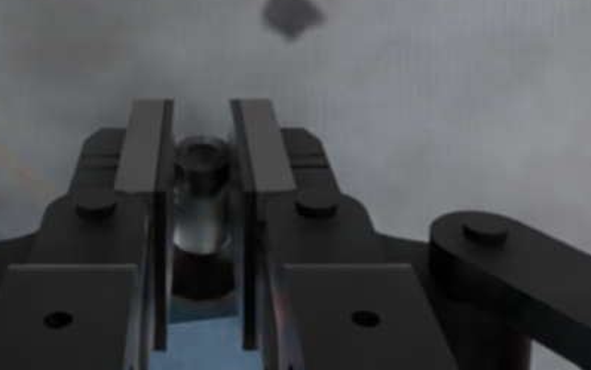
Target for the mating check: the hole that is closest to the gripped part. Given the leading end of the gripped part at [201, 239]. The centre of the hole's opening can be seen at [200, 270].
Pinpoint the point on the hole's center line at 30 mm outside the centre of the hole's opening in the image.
[200, 109]

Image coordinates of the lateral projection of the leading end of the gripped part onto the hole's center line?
[200, 261]

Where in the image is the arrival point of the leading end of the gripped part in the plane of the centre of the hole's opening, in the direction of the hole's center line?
[201, 247]

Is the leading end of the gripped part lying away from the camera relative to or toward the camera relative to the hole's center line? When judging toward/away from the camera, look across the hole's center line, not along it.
away

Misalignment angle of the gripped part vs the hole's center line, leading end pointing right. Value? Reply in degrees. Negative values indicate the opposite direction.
0
